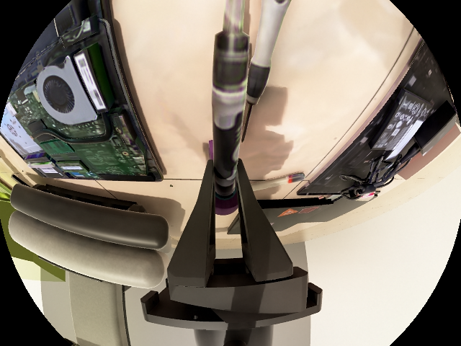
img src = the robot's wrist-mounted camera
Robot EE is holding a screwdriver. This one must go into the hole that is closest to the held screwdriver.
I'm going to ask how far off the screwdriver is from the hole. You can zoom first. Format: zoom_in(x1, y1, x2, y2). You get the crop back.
zoom_in(170, 130, 270, 230)
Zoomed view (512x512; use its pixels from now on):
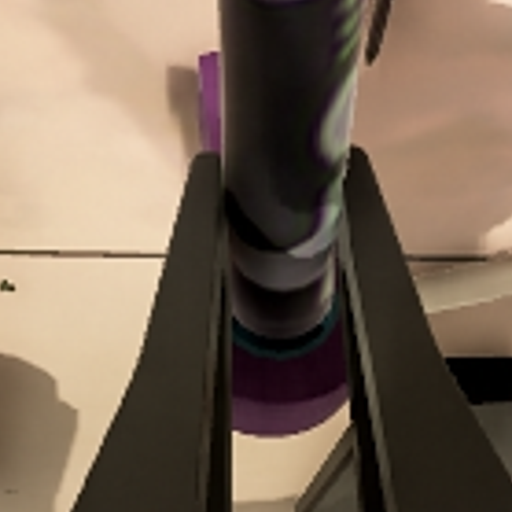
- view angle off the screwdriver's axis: 25 degrees
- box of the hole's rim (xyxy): [222, 252, 331, 351]
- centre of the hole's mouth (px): x=277, y=300
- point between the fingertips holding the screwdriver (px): x=279, y=162
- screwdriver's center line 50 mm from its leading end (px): x=286, y=114

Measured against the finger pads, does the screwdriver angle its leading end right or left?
left
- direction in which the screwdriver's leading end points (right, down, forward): [-0.05, 0.51, 0.86]
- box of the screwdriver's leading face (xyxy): [226, 246, 332, 341]
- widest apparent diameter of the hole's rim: 111 px
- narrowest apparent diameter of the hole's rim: 99 px
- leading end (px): x=279, y=292

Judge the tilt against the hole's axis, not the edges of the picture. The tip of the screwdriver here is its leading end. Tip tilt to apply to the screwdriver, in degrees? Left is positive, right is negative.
+4°

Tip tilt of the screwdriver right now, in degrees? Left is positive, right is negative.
-4°
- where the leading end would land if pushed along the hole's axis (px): x=278, y=300

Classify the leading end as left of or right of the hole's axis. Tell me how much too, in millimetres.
right, 0.2 mm
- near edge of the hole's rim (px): x=266, y=351
